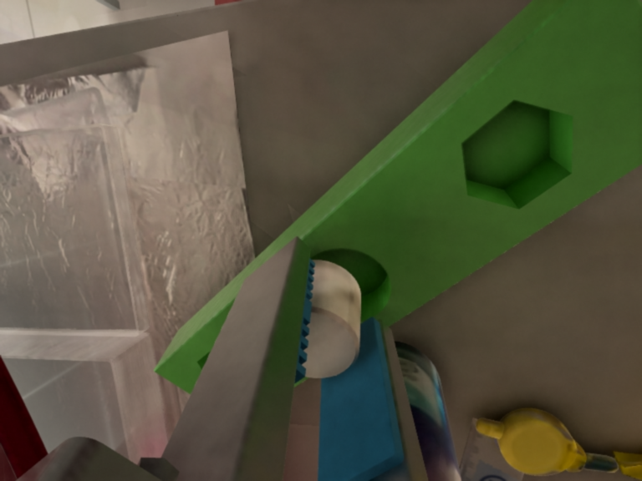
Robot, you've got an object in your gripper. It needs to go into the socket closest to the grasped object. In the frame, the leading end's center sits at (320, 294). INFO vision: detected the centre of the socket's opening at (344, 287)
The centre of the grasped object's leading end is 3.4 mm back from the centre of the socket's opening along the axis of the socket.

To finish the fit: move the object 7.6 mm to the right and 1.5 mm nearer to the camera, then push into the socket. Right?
Yes. It's already straight, so go ahead.
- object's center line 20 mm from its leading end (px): (311, 338)
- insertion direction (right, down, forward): [0.11, -0.50, 0.86]
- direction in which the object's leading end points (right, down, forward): [0.11, -0.50, 0.86]
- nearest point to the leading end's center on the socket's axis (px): (343, 294)
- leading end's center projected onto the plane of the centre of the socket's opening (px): (321, 288)
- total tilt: 0.4°
